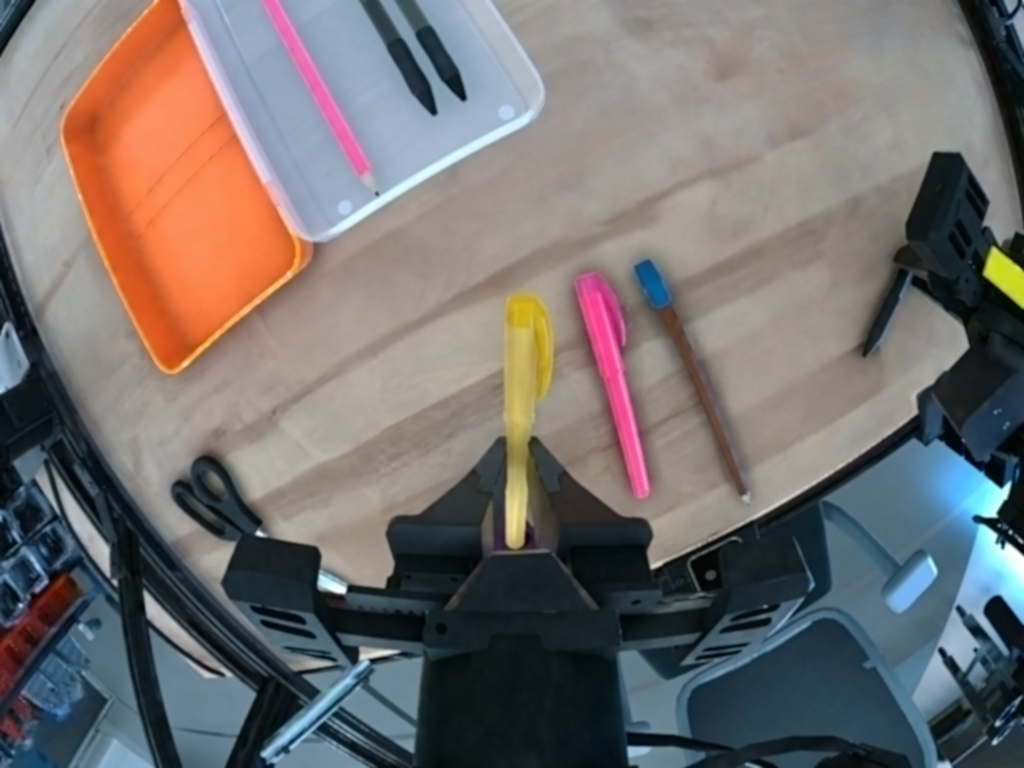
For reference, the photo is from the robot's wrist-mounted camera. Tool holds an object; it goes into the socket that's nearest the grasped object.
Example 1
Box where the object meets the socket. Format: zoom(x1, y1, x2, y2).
zoom(460, 470, 560, 570)
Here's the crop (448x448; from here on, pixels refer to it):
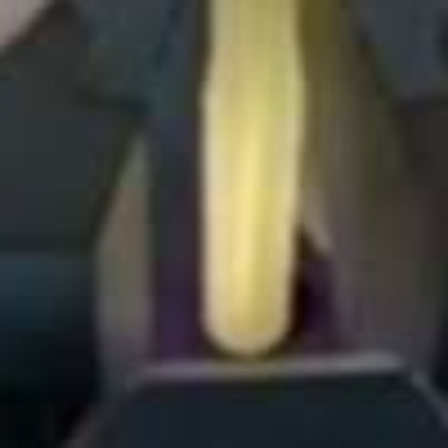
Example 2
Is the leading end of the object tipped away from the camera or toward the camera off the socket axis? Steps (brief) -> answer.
If it were straight, the object would be seen about 49° from end-on
It's seen about 37° from end-on
Its rear end leans 49 - 37 = 12° toward the camera, so its leading end points away from the camera
Answer: away
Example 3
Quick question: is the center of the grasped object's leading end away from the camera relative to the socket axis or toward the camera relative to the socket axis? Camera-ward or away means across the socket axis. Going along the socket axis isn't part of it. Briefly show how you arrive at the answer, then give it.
Leading end at (246, 326), socket at (268, 304)
Gap along the axis ≈ 1.4 mm
Pushed straight in, it lands at (245, 335)
Its miss has a component of 32.6 px toward the camera
Scale that way ≈ 5.34 px/mm
Offset = 32.6 / 5.34 = 6.1 mm
Answer: toward
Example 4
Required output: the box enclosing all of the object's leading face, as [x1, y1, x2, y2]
[208, 297, 284, 357]
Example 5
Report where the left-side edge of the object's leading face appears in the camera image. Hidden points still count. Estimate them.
(208, 324)
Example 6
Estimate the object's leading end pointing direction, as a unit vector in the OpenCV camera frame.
[-0.02, 0.84, 0.54]
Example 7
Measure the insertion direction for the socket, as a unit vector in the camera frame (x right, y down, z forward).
[-0.05, 0.94, 0.35]
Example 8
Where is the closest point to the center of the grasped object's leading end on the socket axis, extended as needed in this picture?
(269, 295)
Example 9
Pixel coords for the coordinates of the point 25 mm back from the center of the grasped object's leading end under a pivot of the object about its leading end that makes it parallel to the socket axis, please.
(258, 158)
